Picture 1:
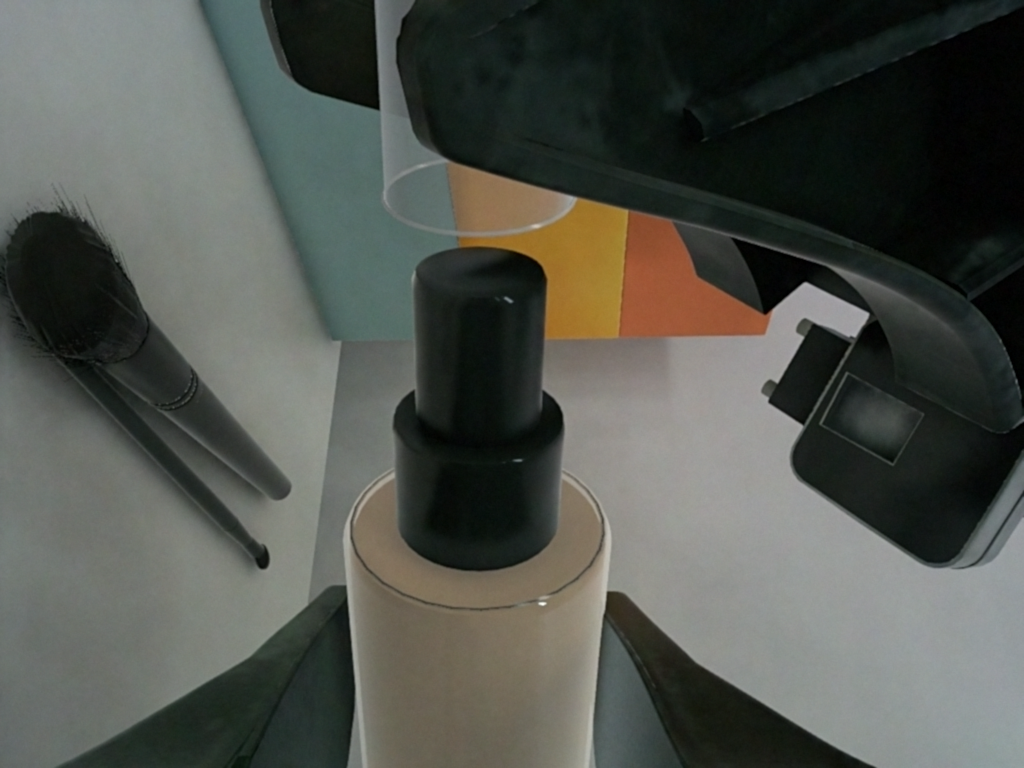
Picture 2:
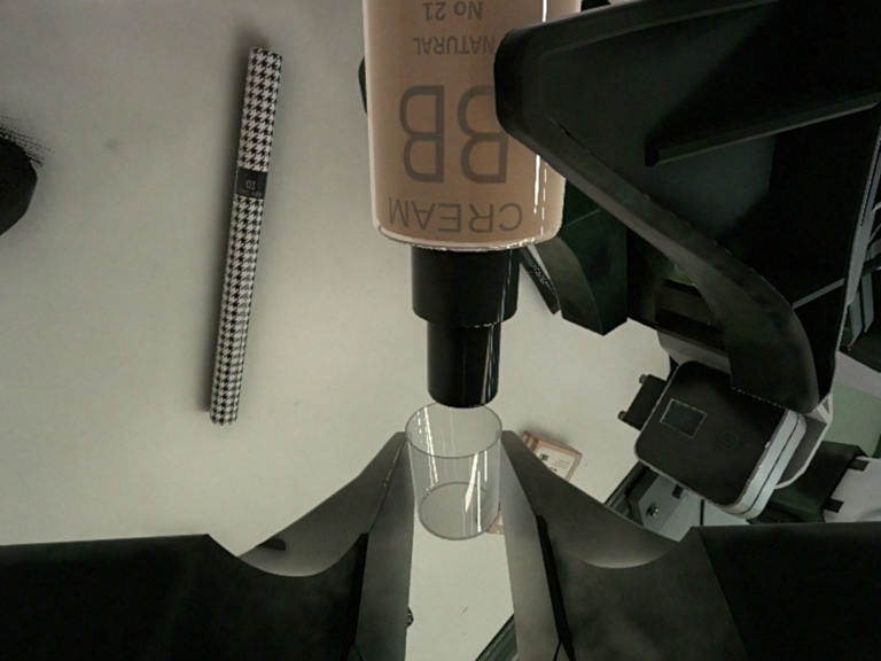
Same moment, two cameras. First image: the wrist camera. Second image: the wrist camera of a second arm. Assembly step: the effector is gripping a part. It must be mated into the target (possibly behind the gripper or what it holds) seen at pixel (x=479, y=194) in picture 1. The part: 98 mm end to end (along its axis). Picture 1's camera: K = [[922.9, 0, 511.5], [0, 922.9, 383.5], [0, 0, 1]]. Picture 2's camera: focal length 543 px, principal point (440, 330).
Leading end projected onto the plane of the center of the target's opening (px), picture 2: (463, 421)
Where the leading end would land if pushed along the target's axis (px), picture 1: (479, 205)
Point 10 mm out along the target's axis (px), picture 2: (451, 389)
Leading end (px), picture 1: (480, 267)
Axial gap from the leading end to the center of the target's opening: 7.9 mm
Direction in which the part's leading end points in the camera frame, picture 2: [0.00, 0.92, 0.39]
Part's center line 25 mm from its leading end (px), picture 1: (478, 442)
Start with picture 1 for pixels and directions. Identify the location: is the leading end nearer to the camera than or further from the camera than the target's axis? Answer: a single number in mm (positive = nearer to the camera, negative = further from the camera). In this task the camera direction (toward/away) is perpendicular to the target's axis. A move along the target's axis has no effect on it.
+2.9
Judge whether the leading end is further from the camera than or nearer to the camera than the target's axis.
Nearer
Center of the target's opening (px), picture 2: (453, 426)
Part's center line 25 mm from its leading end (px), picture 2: (464, 289)
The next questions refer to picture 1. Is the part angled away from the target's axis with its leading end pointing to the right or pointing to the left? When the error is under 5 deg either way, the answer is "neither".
neither
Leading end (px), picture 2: (462, 393)
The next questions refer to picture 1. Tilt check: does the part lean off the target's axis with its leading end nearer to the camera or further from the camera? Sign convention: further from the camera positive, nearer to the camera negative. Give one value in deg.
+4.6
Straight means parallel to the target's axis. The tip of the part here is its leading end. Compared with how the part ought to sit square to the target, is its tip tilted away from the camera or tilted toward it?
Away from the camera
